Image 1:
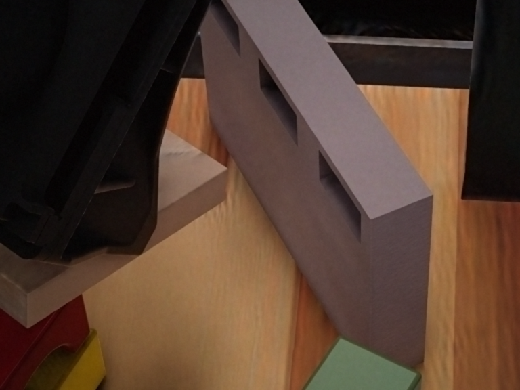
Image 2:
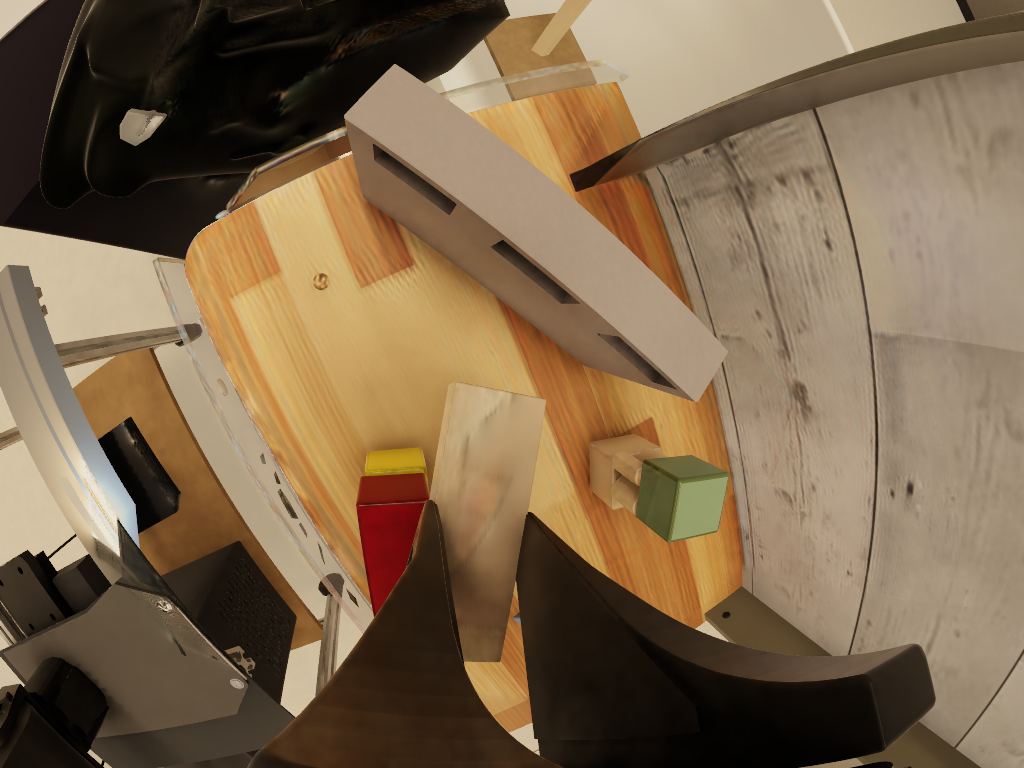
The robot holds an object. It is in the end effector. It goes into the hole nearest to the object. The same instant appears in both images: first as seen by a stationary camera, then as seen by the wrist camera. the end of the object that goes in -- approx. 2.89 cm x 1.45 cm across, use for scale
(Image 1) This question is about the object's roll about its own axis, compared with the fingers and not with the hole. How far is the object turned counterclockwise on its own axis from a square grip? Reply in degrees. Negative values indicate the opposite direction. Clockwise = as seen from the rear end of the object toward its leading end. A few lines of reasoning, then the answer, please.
Across its leading end, its midline runs from x=164, y=144 to x=227, y=184
Square in the fingers, that would run from x=164, y=144 to x=227, y=183
So it's rolled about 1° clockwise
Answer: -1
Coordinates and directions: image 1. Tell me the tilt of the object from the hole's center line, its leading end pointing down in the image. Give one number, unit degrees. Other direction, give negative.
-9
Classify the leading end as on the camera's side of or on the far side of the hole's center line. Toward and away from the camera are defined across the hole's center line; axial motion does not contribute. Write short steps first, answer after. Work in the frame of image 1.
Image 1: leading end at x=195, y=164, hole at x=278, y=101
Image 2: leading end at x=496, y=391, hole at x=534, y=274
Let g be the gap along the axis, d the offset away from image 1's camera, and s the offset downward in image 1
s ≈ 9.9 mm
In image 1 it looks 33.3 mm out along the axis: 0.96 g + 0.26 d = 33.3
In image 2 it looks 12.1 mm across the axis (right is positive): -0.79 d + 0.62 s = 12.1
Solving: g = 36.7 mm, d = -7.5 mm
Answer: camera's side
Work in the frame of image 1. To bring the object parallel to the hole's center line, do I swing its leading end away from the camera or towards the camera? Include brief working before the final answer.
If it were straight, the object would be seen about 78° from end-on
It's seen about 54° from end-on
Its rear end leans 78 - 54 = 24° towards the camera, so its leading end points away from the camera
Answer: towards
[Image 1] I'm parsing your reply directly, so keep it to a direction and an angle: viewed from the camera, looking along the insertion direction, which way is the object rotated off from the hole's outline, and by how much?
counterclockwise 4°
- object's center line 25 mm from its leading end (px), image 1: x=143, y=196
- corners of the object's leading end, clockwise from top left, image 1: x=166, y=127, x=228, y=167, x=225, y=201, x=163, y=160
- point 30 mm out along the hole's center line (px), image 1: x=198, y=131
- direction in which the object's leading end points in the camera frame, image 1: [0.66, -0.43, 0.61]
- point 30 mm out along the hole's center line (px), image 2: x=478, y=351
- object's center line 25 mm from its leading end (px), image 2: x=483, y=469
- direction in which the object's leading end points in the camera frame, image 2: [0.17, -0.98, 0.11]
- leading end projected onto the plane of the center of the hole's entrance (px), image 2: x=563, y=298
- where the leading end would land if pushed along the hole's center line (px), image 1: x=293, y=126
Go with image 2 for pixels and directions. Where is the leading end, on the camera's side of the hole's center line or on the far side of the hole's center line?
far side
